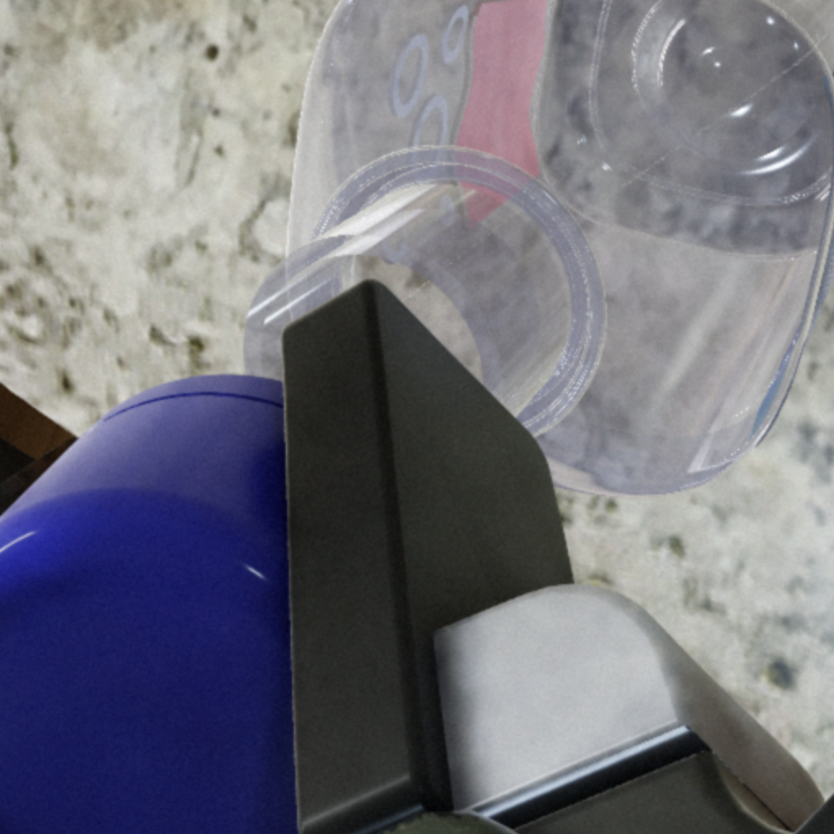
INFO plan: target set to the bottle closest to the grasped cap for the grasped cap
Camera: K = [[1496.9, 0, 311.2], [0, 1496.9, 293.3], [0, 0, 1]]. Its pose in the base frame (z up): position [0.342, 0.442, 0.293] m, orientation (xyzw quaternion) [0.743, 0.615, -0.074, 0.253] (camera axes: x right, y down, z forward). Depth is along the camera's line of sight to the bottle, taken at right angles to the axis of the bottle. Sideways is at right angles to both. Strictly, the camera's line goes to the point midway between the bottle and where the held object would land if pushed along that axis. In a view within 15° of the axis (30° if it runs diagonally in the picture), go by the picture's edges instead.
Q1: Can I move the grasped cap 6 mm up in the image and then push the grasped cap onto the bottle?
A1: Not yet. Swing the grasped cap's rear end 6.6° up in the image and 8.2° away from the camera, pivoting on its leading end. Then make that move, and push it straight on.

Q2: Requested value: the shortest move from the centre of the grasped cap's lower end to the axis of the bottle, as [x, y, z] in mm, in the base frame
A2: [-4.7, -3.7, 0.0]

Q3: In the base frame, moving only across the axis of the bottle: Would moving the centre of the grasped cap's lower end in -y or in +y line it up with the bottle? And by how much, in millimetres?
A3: 4 mm -y

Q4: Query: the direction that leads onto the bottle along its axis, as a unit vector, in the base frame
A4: [0.00, 0.00, -1.00]

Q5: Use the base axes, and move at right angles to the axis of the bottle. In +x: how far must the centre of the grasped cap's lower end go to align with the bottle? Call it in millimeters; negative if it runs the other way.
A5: -5

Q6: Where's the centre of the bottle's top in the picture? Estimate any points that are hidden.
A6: (368, 371)

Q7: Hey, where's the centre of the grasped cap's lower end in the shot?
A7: (249, 582)

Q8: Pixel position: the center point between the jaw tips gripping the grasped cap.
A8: (211, 500)

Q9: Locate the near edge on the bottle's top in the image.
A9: (462, 283)

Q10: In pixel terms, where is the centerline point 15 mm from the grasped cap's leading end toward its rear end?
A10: (178, 694)

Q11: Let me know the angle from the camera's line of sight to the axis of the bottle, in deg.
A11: 30.6

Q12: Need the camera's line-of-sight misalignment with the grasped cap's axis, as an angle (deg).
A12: 32.1

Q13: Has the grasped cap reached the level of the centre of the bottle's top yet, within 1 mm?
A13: no

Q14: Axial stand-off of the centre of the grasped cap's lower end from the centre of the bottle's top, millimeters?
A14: 33 mm

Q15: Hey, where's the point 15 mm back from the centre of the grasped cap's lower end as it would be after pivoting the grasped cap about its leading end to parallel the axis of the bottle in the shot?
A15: (138, 691)

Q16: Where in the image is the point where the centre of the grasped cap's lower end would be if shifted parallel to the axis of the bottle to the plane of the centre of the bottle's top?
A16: (417, 417)

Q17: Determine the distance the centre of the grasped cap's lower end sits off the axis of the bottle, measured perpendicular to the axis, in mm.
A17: 6

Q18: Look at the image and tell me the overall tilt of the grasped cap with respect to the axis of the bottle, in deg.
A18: 10.5
